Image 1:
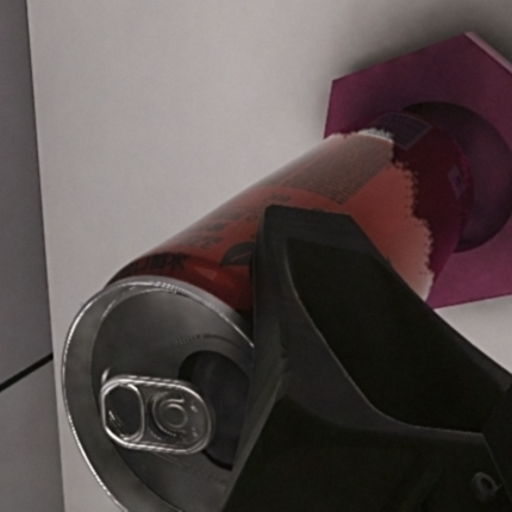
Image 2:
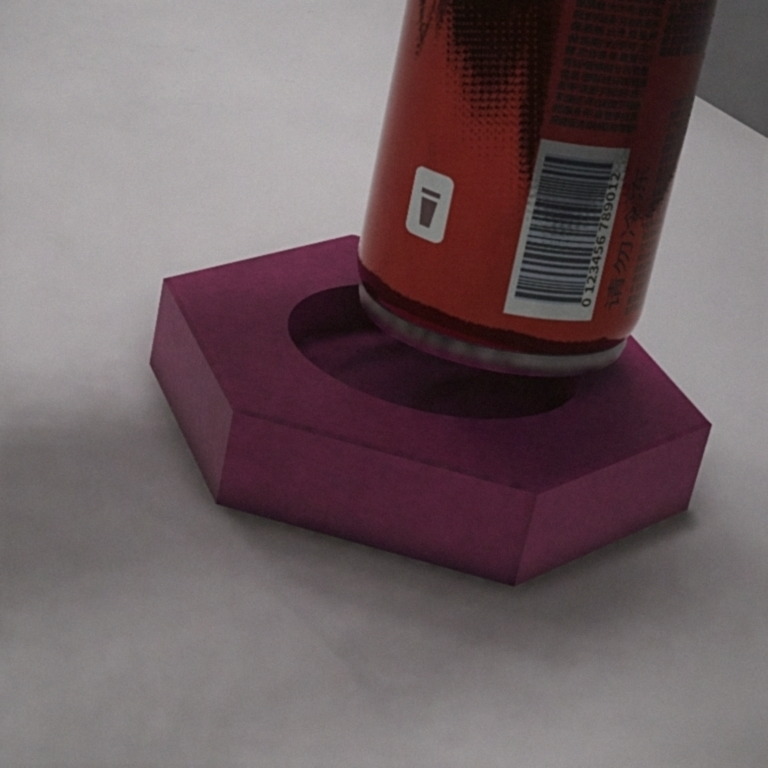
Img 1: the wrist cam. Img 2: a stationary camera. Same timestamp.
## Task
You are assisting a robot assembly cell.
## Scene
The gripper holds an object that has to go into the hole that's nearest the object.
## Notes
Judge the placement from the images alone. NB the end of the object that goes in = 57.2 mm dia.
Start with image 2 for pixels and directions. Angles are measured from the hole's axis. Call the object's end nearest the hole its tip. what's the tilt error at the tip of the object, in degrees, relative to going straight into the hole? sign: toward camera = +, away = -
+4°

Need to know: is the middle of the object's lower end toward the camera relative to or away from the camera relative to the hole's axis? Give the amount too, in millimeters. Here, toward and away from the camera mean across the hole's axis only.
Away, 7.2 mm

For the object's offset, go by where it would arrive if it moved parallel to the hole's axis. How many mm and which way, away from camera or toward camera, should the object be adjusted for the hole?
7.2 mm toward the camera.

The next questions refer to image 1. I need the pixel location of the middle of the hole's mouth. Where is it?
(437, 177)

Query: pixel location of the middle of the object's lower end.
(404, 178)

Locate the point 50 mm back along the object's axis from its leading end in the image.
(358, 225)

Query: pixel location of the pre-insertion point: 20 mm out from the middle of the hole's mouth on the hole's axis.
(425, 190)

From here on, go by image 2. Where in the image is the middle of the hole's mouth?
(434, 347)

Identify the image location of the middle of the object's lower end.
(489, 326)

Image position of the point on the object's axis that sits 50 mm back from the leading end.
(542, 82)

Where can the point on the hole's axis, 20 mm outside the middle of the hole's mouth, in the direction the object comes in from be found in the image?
(455, 254)

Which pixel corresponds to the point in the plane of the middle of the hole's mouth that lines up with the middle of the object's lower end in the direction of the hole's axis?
(485, 344)

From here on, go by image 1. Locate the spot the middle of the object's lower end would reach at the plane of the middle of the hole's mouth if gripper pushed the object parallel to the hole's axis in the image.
(406, 175)
